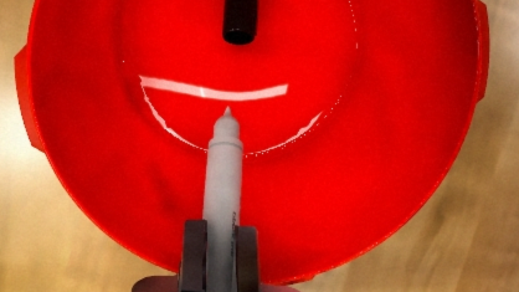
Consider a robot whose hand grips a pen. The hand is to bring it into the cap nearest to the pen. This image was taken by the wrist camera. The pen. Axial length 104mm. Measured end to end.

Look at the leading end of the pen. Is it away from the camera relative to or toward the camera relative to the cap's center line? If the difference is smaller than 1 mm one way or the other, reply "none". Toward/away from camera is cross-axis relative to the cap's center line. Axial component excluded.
toward
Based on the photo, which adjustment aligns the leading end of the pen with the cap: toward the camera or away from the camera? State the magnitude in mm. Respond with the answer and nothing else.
away, 2.6 mm
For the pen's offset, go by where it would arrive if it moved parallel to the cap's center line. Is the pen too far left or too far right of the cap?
left
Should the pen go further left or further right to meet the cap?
right
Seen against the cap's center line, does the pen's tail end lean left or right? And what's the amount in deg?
0 degrees
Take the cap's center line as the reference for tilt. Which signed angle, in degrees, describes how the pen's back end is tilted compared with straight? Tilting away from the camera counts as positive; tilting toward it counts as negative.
-11°
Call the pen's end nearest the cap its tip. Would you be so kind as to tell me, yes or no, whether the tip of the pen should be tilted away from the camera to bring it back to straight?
No
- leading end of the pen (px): (228, 106)
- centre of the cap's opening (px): (238, 37)
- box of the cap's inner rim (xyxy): [224, 30, 252, 44]
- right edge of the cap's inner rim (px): (252, 38)
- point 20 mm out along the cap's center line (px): (235, 88)
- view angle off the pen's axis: 57 degrees
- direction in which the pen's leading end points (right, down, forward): [0.07, -0.88, 0.47]
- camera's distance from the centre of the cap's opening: 24.5 cm
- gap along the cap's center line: 28.0 mm
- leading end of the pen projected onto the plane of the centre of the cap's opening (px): (233, 34)
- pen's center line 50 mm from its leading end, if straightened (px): (218, 251)
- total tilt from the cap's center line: 11 degrees
